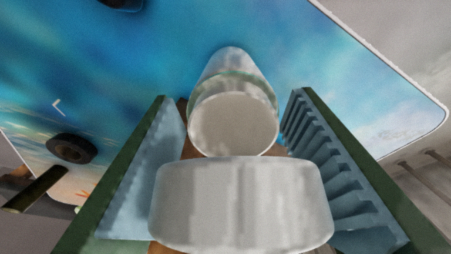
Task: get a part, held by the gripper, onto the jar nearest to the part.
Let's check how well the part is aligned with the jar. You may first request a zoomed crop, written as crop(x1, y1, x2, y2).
crop(100, 14, 340, 254)
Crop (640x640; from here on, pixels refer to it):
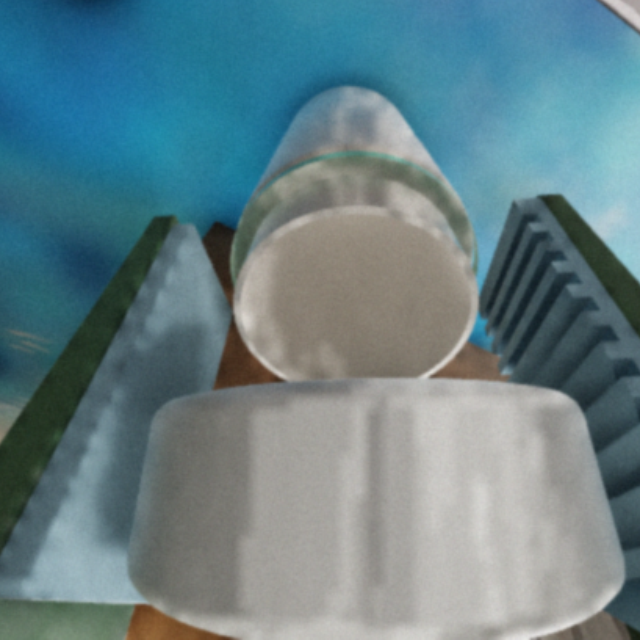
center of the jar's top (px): [354, 320]
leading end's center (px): [359, 410]
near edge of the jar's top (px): [349, 204]
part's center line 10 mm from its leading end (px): [362, 493]
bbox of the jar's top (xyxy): [232, 205, 478, 396]
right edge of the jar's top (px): [478, 315]
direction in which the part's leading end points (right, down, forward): [-0.01, -0.92, 0.39]
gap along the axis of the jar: 18.5 mm
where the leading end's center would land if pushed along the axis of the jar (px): [355, 322]
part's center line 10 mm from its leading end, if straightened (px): [363, 486]
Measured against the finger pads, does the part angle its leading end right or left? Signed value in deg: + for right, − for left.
0
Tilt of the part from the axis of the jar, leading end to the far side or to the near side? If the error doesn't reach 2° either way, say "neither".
near side
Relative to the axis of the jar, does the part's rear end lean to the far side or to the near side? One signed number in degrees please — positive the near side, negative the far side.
-29
